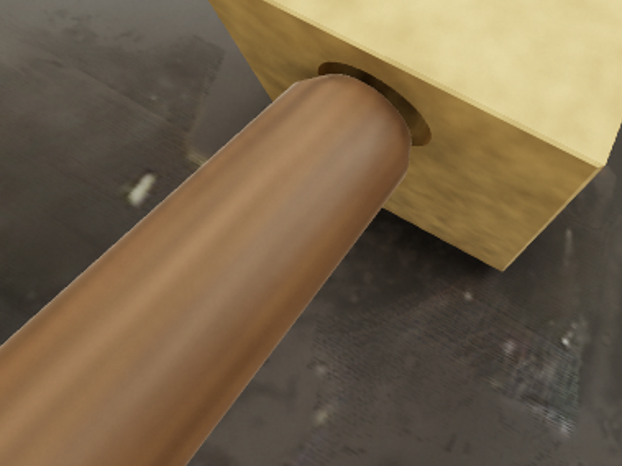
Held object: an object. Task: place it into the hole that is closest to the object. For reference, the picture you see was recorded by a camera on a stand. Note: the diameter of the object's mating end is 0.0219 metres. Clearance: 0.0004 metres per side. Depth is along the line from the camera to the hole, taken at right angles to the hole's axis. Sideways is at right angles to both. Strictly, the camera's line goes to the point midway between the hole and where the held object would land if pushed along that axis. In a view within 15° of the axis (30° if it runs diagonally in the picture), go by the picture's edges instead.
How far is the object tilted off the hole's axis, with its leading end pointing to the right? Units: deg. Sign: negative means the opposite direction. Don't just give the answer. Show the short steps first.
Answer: Leading end at (367, 113)
30 mm back along its center line: (214, 280)
If it were straight, that would be at (234, 292)
The difference has a component of 22.5 px to the left
At about 8.3 px/mm, that's 22.5 / 8.3 = 2.7 mm
Its tail end leans asin(2.7 / 30) = 5° that way, so its leading end points to the right
Answer: 5
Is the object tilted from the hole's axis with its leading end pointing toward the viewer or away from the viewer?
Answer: Away
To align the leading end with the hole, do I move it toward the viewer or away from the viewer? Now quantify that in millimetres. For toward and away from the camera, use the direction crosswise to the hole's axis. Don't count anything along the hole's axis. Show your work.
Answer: Leading end at (367, 113), hole at (374, 107)
Gap along the axis ≈ 3.3 mm
Pushed straight in, it lands at (379, 98)
Its miss has a component of 10.5 px toward the viewer
Scale that way ≈ 2.09 px/mm
Offset = 10.5 / 2.09 = 5.0 mm
Answer: Away, 5.0 mm
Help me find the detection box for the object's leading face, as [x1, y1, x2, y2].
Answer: [320, 68, 415, 152]
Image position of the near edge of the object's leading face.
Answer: (385, 91)
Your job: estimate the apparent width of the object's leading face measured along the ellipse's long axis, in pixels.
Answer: 116 px
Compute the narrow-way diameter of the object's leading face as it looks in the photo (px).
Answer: 51 px
